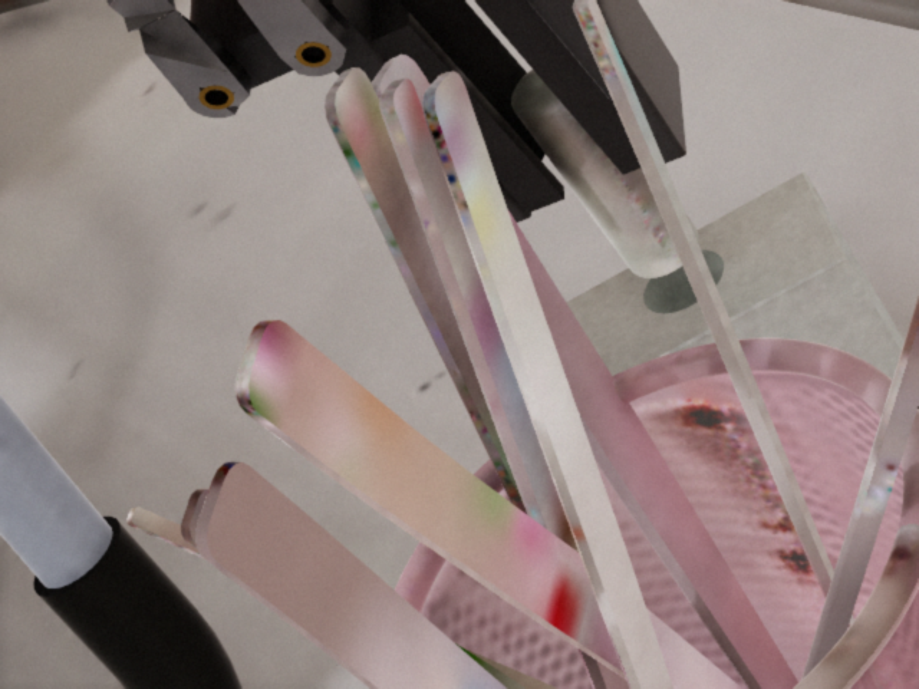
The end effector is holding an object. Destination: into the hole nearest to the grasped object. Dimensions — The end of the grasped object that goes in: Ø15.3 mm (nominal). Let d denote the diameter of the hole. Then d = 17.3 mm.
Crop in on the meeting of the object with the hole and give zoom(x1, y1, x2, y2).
zoom(530, 70, 820, 360)
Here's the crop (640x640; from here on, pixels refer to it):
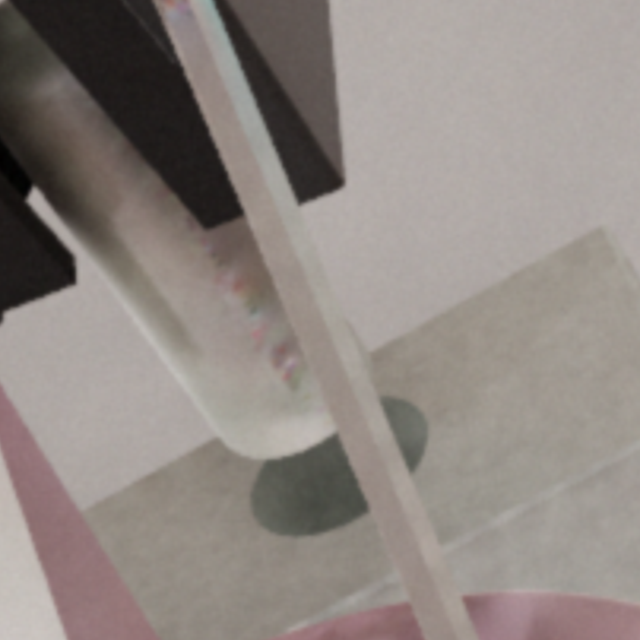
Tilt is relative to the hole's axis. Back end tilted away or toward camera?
toward
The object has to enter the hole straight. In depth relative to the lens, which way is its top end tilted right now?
Toward the lens
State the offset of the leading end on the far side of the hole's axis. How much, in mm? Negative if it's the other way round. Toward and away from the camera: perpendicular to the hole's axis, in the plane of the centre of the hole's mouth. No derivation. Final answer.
-0.3
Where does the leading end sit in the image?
[302, 406]
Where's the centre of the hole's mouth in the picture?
[339, 466]
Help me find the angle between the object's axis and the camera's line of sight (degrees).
53 deg
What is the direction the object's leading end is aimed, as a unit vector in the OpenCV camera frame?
[0.50, 0.64, 0.59]
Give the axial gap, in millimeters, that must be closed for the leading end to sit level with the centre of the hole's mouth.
7.5 mm
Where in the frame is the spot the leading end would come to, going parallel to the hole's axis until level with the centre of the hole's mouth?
[341, 466]
